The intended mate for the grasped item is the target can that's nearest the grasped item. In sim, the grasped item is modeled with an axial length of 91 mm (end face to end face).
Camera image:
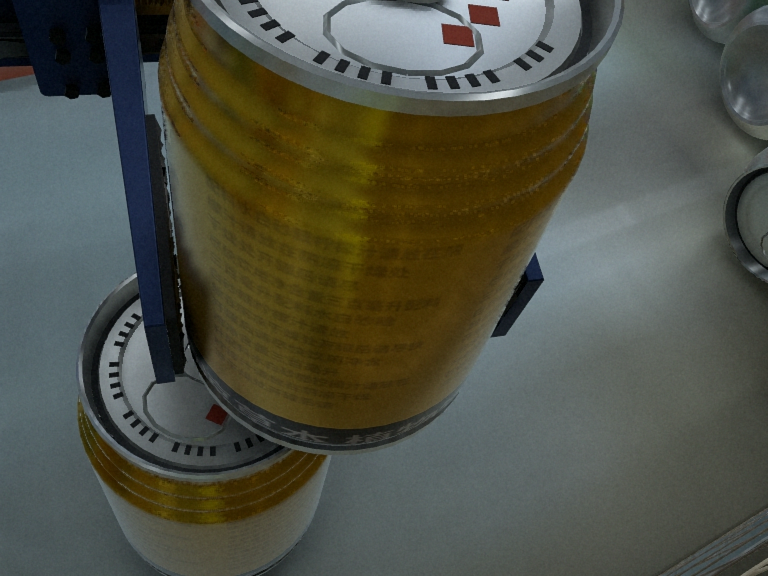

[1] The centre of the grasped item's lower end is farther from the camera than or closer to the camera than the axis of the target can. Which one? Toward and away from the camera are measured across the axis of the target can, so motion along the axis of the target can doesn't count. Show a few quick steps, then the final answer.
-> Lower end at (334, 320), target can at (211, 353)
Gap along the axis ≈ 9.8 mm
Pushed straight on, it lands at (330, 341)
Its miss has a component of 18.8 px farther from the camera
Scale that way ≈ 3.76 px/mm
Offset = 18.8 / 3.76 = 5.0 mm
Final answer: farther
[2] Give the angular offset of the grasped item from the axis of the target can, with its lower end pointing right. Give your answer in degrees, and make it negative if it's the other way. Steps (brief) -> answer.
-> Lower end at (334, 320)
50 mm back along its center line: (363, 166)
If it were straight, that would be at (364, 173)
The difference has a component of 0.2 px left
At about 5.75 px/mm, that's 0.2 / 5.75 = 0.0 mm
Its upper end leans asin(0.0 / 50) = 0° that way
Final answer: 0
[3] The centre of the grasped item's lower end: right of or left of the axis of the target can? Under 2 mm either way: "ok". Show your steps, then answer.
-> Lower end at (334, 320), target can at (211, 353)
Gap along the axis ≈ 9.8 mm
Pushed straight on, it lands at (330, 341)
Its miss has a component of 116.9 px right
Scale that way ≈ 4.31 px/mm
Offset = 116.9 / 4.31 = 27.1 mm
Final answer: right
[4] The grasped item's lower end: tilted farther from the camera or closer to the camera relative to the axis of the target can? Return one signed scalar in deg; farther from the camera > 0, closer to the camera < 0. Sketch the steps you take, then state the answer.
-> Lower end at (334, 320)
50 mm back along its center line: (363, 166)
If it were straight, that would be at (364, 173)
The difference has a component of 7.0 px farther from the camera
At about 4.32 px/mm, that's 7.0 / 4.32 = 1.6 mm
Its upper end leans asin(1.6 / 50) = 2° that way, so its lower end points closer to the camera
Final answer: -2
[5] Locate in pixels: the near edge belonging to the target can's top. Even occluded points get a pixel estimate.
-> (196, 479)
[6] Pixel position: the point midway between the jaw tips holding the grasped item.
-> (348, 328)
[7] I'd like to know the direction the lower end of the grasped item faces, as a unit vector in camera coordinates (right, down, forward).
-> [-0.16, 0.57, 0.81]
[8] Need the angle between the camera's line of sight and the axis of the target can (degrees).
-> 28°
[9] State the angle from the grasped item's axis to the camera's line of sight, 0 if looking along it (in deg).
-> 33°
